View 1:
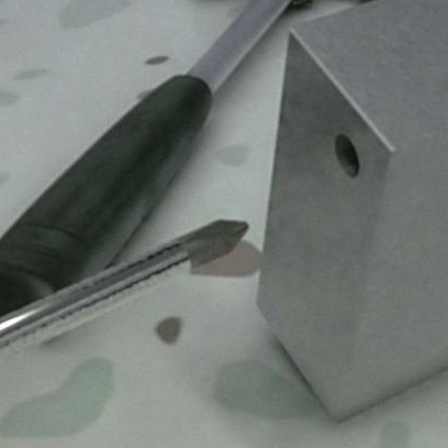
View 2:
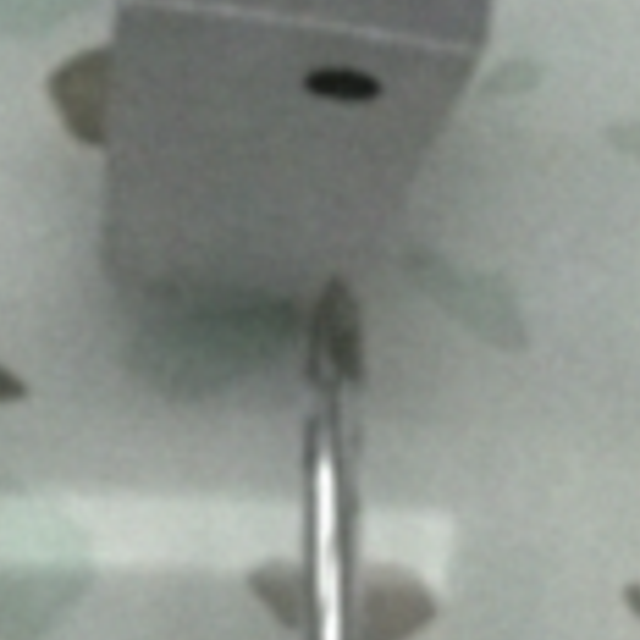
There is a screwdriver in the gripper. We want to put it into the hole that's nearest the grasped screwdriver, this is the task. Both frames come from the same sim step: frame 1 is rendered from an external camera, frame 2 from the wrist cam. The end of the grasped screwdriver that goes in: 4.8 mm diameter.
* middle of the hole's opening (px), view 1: [347, 156]
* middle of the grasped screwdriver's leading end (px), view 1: [247, 225]
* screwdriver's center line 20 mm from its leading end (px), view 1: [115, 286]
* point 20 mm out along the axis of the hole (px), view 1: [220, 204]
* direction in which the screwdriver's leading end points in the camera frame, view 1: [0.73, -0.29, 0.61]
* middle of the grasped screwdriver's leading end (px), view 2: [337, 276]
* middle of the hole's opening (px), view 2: [342, 85]
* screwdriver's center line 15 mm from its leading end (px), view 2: [333, 440]
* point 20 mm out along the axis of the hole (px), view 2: [311, 290]
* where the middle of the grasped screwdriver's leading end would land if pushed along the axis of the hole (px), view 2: [362, 108]
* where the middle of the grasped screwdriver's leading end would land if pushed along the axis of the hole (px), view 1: [352, 184]

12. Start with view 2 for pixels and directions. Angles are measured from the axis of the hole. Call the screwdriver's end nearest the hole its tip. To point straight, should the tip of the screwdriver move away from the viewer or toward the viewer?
toward

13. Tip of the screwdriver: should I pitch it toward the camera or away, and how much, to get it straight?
Toward, 2°

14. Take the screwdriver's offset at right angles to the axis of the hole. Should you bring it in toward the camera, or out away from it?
In toward the camera

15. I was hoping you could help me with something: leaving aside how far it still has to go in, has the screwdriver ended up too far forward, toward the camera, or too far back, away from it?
back

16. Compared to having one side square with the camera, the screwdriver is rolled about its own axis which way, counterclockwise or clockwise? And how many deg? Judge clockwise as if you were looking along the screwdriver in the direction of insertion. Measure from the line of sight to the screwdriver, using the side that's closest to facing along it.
Hard to tell from this view: probably between 38 deg clockwise and 5 deg counterclockwise. A closer look or another angle would help.

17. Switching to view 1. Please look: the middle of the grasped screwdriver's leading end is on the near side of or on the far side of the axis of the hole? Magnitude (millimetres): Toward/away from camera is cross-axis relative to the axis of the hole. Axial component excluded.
1.6 mm to the far side

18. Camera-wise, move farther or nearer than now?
Nearer
